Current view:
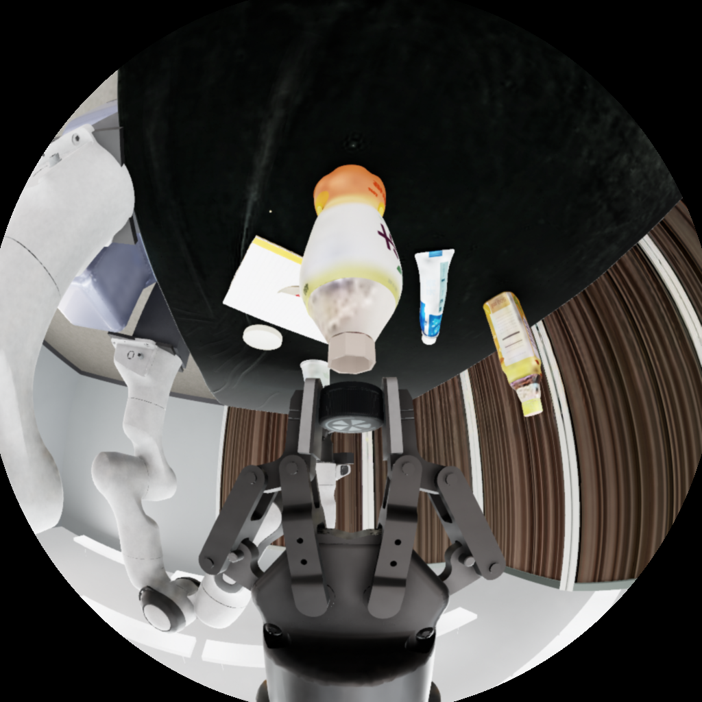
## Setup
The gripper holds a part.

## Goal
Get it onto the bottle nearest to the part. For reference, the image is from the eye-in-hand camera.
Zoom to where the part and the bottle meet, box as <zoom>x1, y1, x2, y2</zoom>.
<zoom>280, 320, 390, 430</zoom>
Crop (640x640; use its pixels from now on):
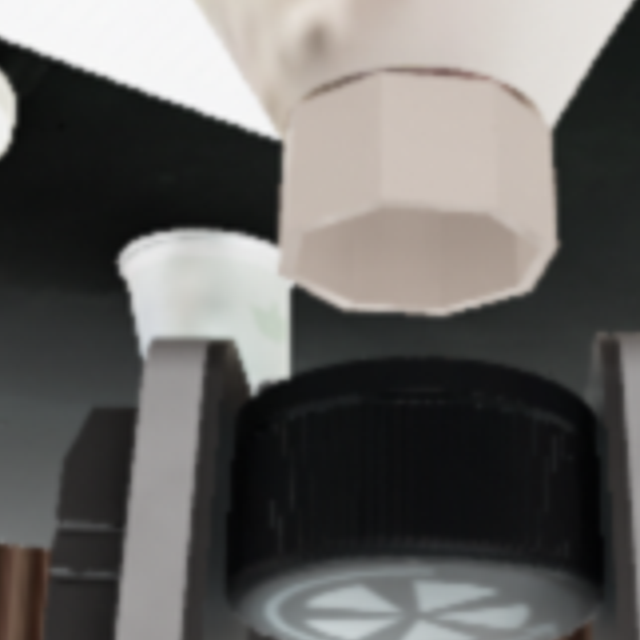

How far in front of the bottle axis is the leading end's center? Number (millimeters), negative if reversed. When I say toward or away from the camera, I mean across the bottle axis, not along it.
-0.2

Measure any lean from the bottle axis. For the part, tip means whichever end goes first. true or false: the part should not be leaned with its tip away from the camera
true

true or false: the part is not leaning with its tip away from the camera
false
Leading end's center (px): (416, 436)
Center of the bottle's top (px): (414, 262)
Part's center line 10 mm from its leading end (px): (415, 546)
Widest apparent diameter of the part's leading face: 365 px
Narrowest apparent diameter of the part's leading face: 146 px
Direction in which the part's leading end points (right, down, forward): [0.00, -0.83, 0.55]
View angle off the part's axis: 67 degrees

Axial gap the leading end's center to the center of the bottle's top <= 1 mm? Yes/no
No
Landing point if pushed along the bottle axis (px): (414, 263)
